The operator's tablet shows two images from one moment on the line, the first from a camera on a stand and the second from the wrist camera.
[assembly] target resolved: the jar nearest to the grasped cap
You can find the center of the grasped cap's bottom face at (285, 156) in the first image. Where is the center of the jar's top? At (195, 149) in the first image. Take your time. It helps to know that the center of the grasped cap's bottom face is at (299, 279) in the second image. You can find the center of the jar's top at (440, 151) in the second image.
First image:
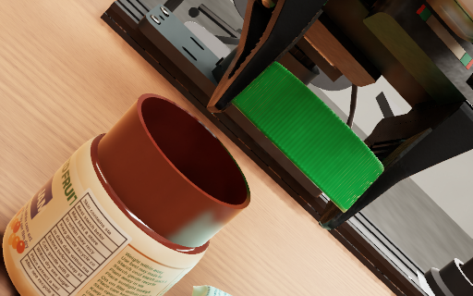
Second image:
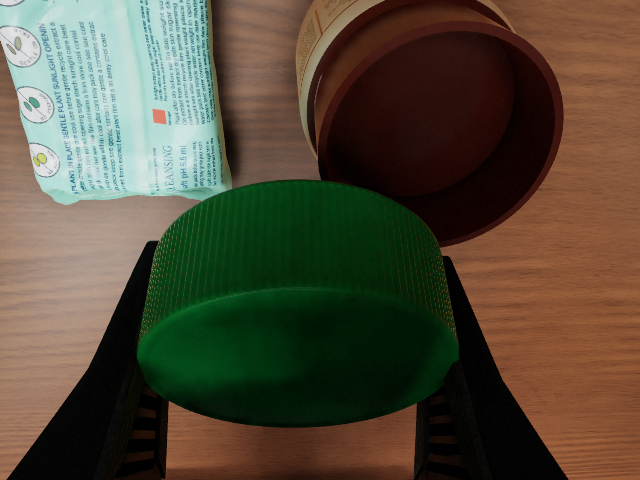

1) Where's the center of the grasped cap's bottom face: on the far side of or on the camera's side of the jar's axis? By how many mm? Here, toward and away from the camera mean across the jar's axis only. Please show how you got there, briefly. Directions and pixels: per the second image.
The second image: leading end at (299, 279), jar at (440, 151)
The first image: leading end at (285, 156), jar at (195, 149)
Let g be the gap along the axis, d the offset away from the second image's camera, and s the offset to the right in the second image
s ≈ -40.1 mm
In the second image it looks 9.3 mm out along the axis: 0.51 g + 0.82 d + 0.27 s = 9.3
In the first image it looks 25.1 mm out along the axis: 0.94 g + 0.3 d - 0.16 s = 25.1
Solving: g = 15.0 mm, d = 15.2 mm
Answer: Far side, 15.2 mm
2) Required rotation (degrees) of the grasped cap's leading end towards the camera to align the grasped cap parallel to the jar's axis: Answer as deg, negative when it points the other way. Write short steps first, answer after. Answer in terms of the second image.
Leading end at (299, 279)
20 mm back along its center line: (299, 356)
If it were straight, that would be at (302, 341)
The difference has a component of 16.5 px away from the camera
At about 3.35 px/mm, that's 16.5 / 3.35 = 4.9 mm
Its back end leans asin(4.9 / 20) = 14° that way, so its leading end points towards the camera
Answer: -14
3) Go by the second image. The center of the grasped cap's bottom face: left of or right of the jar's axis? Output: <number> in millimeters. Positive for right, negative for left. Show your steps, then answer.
Leading end at (299, 279), jar at (440, 151)
Gap along the axis ≈ 15.0 mm
Pushed straight on, it lands at (297, 242)
Its miss has a component of 160.4 px left
Scale that way ≈ 4.0 px/mm
Offset = 160.4 / 4.0 = 40.1 mm
Answer: -40.1
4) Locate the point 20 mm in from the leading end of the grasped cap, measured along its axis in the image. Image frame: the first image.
(319, 121)
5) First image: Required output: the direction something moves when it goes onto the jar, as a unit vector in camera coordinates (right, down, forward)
[-0.69, 0.66, 0.30]
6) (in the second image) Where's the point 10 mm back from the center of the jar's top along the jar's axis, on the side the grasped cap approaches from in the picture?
(451, 170)
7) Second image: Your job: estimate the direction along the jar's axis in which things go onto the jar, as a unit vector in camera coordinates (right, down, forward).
[-0.06, -0.58, 0.81]
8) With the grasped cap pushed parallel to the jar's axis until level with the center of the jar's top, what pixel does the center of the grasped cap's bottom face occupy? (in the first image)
(260, 179)
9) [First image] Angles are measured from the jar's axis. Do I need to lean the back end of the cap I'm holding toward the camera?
Yes.
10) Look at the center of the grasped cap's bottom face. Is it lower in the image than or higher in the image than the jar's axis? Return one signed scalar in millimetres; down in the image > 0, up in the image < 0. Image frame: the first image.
26.6
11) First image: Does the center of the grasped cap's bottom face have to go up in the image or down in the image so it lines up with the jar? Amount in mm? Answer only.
Up, 26.6 mm
